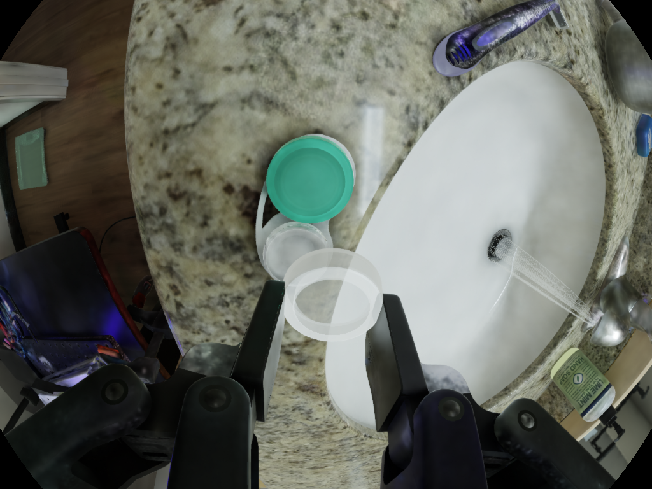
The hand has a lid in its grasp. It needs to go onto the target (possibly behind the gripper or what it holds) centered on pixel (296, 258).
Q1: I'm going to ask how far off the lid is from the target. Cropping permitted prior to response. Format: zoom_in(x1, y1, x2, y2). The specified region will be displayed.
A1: zoom_in(250, 190, 460, 400)
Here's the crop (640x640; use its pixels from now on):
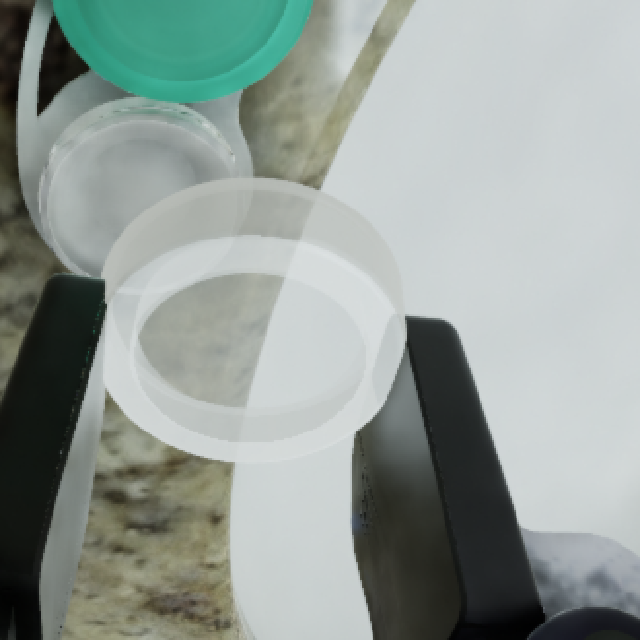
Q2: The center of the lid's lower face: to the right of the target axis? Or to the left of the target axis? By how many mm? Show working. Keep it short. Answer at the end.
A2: Leading end at (250, 309), target at (142, 210)
Gap along the axis ≈ 24.5 mm
Pushed straight on, it lands at (219, 202)
Its miss has a component of 77.0 px to the right
Scale that way ≈ 7.65 px/mm
Offset = 77.0 / 7.65 = 10.1 mm
=> Right, 10.1 mm
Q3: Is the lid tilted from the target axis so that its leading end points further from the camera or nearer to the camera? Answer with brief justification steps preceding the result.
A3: If it were straight, the lid would be seen about 36° from end-on
It's seen about 38° from end-on
Its back end leans 38 - 36 = 2° further from the camera, so its leading end points nearer to the camera
=> Nearer
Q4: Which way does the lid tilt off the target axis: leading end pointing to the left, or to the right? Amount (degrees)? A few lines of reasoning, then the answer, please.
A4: Leading end at (250, 309)
10 mm back along its center line: (250, 374)
If it were straight, that would be at (268, 369)
The difference has a component of 18.9 px to the left
At about 10.62 px/mm, that's 18.9 / 10.62 = 1.8 mm
Its back end leans asin(1.8 / 10) = 10° that way, so its leading end points to the right
=> Right, 10 degrees
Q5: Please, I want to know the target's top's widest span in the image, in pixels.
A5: 207 px
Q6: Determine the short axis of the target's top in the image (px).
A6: 182 px
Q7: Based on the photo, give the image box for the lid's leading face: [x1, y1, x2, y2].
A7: [99, 176, 401, 414]
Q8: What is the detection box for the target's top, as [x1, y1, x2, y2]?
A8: [39, 113, 245, 295]
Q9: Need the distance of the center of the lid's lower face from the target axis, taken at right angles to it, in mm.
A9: 10.1 mm
